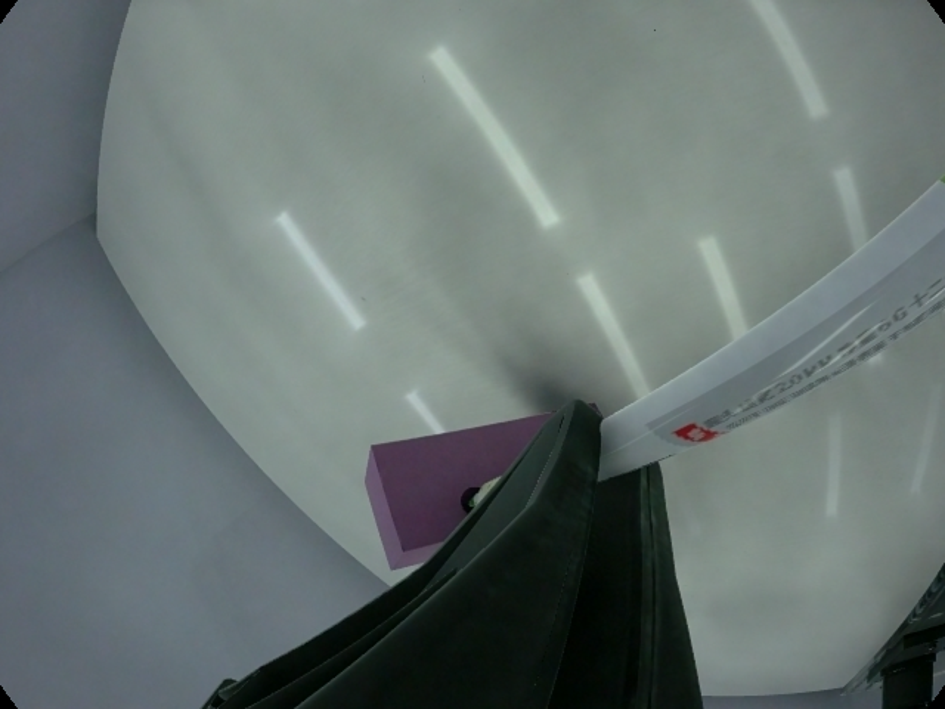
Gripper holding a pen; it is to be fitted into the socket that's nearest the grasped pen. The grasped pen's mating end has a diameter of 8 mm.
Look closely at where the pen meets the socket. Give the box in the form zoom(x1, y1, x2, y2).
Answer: zoom(390, 430, 540, 580)
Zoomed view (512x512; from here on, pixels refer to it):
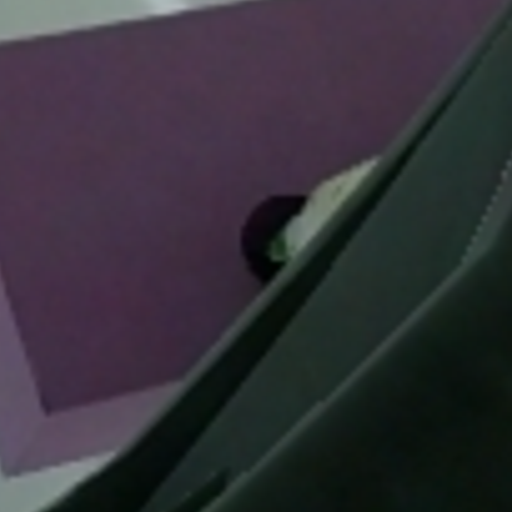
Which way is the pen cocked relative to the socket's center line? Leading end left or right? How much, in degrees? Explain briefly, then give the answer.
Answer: Leading end at (275, 250)
10 mm back along its center line: (321, 234)
If it were straight, that would be at (309, 210)
The difference has a component of 12.7 px right
At about 11.22 px/mm, that's 12.7 / 11.22 = 1.1 mm
Its back end leans asin(1.1 / 10) = 6° that way, so its leading end points left
Final answer: Left, 6°
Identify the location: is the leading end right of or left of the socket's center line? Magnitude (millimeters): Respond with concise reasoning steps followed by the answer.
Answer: Leading end at (275, 250), socket at (296, 245)
Gap along the axis ≈ 0.6 mm
Pushed straight in, it lands at (273, 253)
Its miss has a component of 22.8 px left
Scale that way ≈ 10.43 px/mm
Offset = 22.8 / 10.43 = 2.2 mm
Final answer: Left, 2.2 mm
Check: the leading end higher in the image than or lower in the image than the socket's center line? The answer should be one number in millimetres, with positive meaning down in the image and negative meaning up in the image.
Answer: 1.1
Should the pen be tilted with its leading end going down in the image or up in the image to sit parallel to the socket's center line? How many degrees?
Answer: Down, 12°
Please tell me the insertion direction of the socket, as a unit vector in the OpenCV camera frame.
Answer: [-0.29, 0.65, 0.70]
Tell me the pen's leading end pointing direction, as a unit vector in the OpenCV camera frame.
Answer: [-0.39, 0.46, 0.80]
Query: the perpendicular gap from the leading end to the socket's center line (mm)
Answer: 2.4 mm
